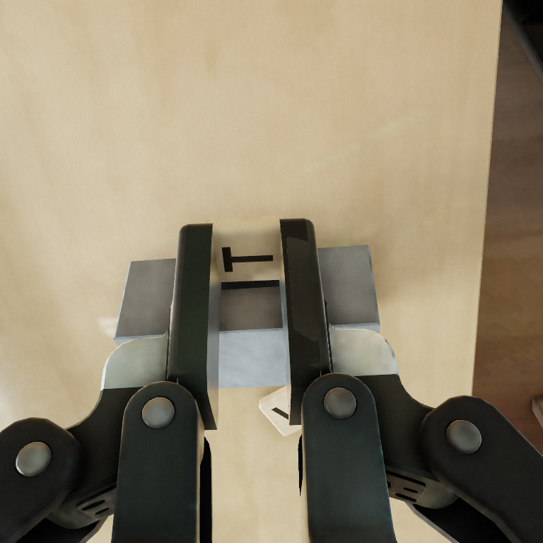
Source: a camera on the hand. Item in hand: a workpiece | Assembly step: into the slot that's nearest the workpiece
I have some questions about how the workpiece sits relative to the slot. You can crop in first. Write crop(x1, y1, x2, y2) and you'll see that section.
crop(160, 170, 330, 340)
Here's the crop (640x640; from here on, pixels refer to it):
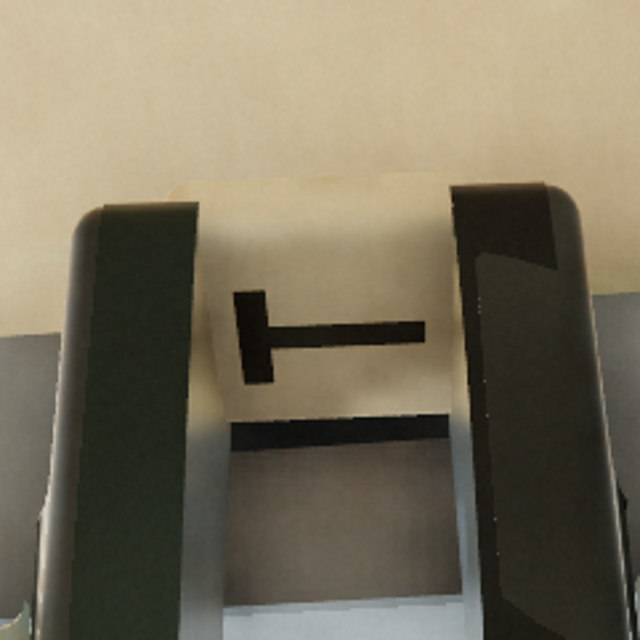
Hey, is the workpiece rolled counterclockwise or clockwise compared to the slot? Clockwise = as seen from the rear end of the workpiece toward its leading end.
counterclockwise
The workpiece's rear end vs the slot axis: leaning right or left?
right
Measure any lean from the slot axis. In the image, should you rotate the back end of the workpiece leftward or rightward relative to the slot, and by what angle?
Leftward, 7°
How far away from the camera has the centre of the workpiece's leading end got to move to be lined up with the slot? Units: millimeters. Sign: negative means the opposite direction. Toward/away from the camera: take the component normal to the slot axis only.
5
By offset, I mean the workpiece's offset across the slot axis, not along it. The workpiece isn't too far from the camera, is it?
No, it isn't.
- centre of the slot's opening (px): (338, 403)
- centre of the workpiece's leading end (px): (337, 398)
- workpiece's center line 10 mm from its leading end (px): (331, 299)
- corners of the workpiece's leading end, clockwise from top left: (193, 378), (479, 366), (483, 418), (191, 430)
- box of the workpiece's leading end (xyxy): [191, 366, 483, 430]
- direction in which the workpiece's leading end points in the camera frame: [0.00, 0.60, 0.80]
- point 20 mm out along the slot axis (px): (287, 212)
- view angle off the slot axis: 37 degrees
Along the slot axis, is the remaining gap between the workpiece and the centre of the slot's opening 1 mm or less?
no
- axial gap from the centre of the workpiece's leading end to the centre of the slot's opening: 7 mm
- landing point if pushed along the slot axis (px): (352, 457)
